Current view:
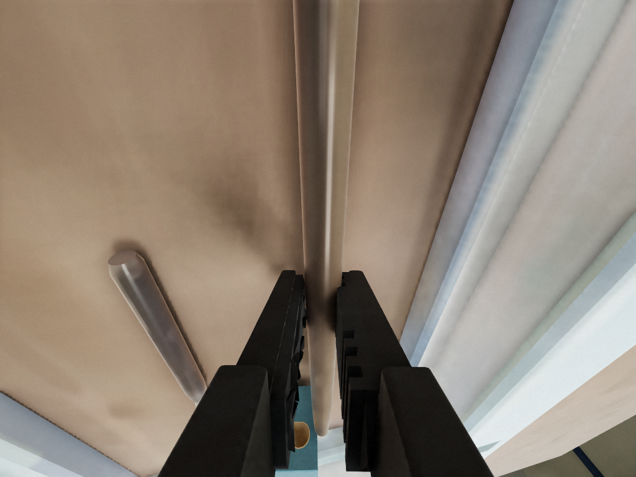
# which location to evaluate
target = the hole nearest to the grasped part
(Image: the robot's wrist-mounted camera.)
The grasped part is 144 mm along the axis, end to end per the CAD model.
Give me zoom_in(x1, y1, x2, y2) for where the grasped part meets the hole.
zoom_in(250, 367, 360, 477)
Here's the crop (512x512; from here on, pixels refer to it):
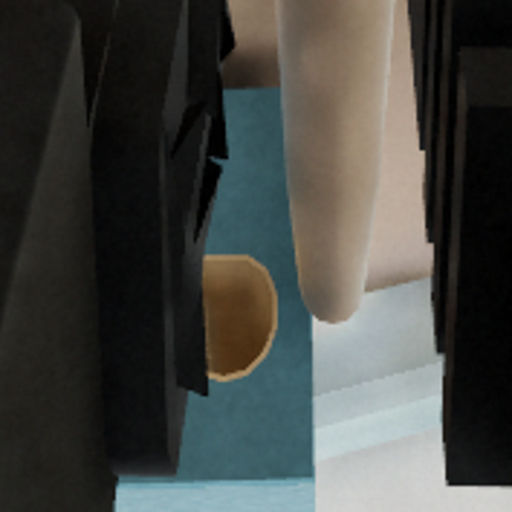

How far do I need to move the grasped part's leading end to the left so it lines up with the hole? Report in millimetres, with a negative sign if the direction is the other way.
9.7

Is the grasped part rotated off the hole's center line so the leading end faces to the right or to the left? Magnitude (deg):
Left, 0.4 deg

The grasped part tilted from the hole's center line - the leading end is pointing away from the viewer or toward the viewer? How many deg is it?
Toward, 4.5 deg

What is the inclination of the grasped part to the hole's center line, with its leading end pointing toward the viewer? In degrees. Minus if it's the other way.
4.5

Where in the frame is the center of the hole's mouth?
(224, 312)

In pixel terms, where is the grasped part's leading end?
(331, 291)

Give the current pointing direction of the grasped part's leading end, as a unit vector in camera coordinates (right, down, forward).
[0.00, 0.85, 0.52]

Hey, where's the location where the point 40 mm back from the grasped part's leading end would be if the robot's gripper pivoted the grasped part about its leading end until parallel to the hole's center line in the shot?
(334, 77)

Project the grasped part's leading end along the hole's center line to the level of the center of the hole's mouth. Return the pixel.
(331, 307)

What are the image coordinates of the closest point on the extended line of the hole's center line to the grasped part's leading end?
(221, 296)

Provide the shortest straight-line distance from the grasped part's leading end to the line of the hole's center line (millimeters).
9.7 mm
